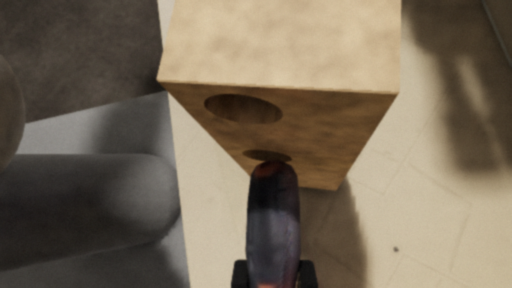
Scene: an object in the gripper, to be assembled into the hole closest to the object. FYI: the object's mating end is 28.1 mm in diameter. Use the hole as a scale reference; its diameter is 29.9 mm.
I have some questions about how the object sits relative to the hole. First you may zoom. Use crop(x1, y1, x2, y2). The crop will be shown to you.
crop(150, 48, 390, 288)
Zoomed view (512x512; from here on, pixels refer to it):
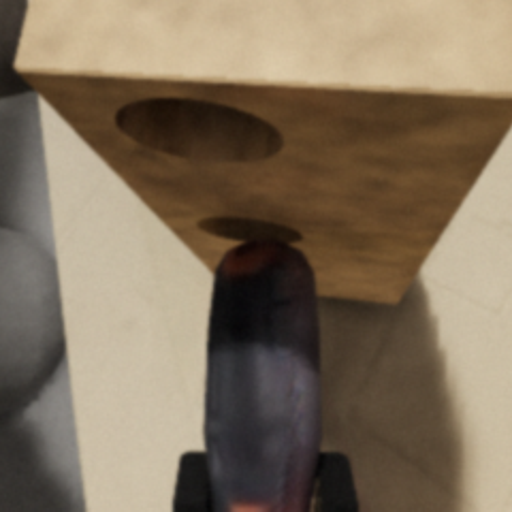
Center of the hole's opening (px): (249, 231)
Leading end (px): (263, 241)
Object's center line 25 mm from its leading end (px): (264, 339)
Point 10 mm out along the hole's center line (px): (244, 266)
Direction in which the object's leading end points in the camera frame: [0.01, -0.97, 0.26]

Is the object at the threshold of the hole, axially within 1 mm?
No
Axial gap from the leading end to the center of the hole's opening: 5 mm
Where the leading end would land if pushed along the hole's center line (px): (266, 221)
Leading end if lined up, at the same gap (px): (247, 249)
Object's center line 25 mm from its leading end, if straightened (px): (251, 339)

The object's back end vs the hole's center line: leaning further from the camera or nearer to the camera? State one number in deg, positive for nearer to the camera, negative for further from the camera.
0

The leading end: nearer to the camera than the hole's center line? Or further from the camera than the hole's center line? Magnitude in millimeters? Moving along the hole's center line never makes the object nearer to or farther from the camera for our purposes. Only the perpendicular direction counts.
Hard to tell from this view: probably between 23 mm nearer and 12 mm nearer. A closer look or another angle would help.

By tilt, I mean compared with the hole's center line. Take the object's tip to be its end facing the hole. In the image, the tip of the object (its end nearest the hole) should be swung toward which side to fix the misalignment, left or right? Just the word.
right

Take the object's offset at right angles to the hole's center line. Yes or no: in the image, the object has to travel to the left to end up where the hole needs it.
Yes

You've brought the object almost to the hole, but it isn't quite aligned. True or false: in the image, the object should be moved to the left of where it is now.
True
